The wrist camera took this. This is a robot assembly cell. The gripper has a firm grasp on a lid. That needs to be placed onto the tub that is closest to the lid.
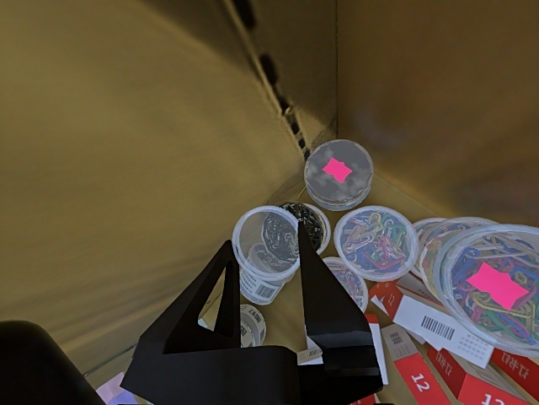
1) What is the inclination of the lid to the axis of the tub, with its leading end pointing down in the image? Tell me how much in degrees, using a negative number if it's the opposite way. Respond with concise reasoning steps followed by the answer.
Leading end at (269, 241)
10 mm back along its center line: (265, 245)
If it were straight, that would be at (264, 242)
The difference has a component of 2.5 px down in the image
At about 1.42 px/mm, that's 2.5 / 1.42 = 1.8 mm
Its rear end leans asin(1.8 / 10) = 10° that way, so its leading end points up in the image
Answer: -10
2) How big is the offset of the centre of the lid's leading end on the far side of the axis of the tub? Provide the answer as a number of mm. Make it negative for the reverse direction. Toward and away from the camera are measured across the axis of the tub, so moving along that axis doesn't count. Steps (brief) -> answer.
Leading end at (269, 241), tub at (290, 232)
Gap along the axis ≈ 7.7 mm
Pushed straight on, it lands at (272, 240)
Its miss has a component of 18.9 px farther from the camera
Scale that way ≈ 1.21 px/mm
Offset = 18.9 / 1.21 = 15.6 mm
Answer: 15.6
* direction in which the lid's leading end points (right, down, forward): [0.26, -0.06, 0.96]
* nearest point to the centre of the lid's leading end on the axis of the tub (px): (287, 232)
